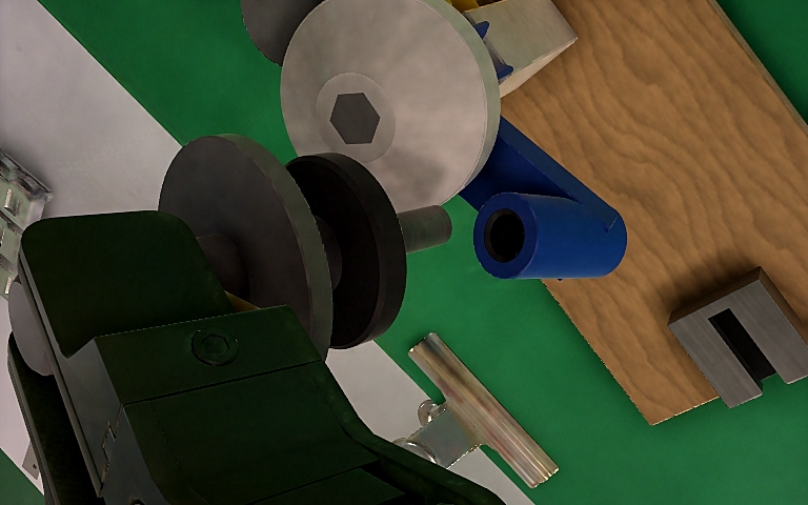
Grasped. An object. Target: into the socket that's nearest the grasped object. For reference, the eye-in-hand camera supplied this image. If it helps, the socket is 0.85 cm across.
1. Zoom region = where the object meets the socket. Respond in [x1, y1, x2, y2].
[280, 60, 580, 360]
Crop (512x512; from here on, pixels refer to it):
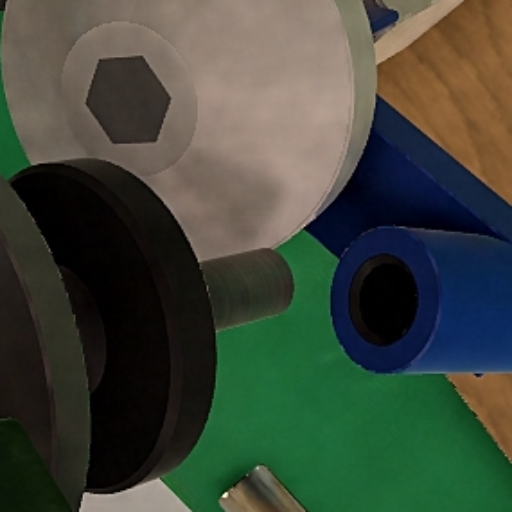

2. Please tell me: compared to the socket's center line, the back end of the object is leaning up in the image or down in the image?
Down

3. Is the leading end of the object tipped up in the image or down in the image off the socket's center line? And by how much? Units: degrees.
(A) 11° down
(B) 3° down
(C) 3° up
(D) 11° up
D

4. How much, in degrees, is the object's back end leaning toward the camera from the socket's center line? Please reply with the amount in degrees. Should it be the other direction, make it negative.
+1

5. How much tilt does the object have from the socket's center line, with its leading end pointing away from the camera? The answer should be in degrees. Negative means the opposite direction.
+1

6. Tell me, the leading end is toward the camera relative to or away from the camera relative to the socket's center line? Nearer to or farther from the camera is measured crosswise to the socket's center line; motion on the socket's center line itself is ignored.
Away

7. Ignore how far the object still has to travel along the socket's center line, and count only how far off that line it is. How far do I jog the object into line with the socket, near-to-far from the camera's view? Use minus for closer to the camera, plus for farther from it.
-10 mm

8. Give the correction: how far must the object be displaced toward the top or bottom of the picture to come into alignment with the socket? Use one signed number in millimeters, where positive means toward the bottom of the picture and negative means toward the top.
+2 mm

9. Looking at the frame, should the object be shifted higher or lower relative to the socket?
Lower

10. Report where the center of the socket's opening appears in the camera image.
(382, 299)

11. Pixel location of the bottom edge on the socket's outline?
(381, 337)

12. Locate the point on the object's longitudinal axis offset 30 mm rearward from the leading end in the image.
(69, 330)

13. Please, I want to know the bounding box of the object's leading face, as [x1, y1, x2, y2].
[248, 246, 298, 314]

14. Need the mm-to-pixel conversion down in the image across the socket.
8.8

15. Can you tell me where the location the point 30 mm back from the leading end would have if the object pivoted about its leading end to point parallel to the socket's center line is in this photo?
(63, 275)

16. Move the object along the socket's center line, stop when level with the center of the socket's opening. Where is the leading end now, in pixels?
(318, 281)

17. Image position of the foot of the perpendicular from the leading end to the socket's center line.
(337, 298)
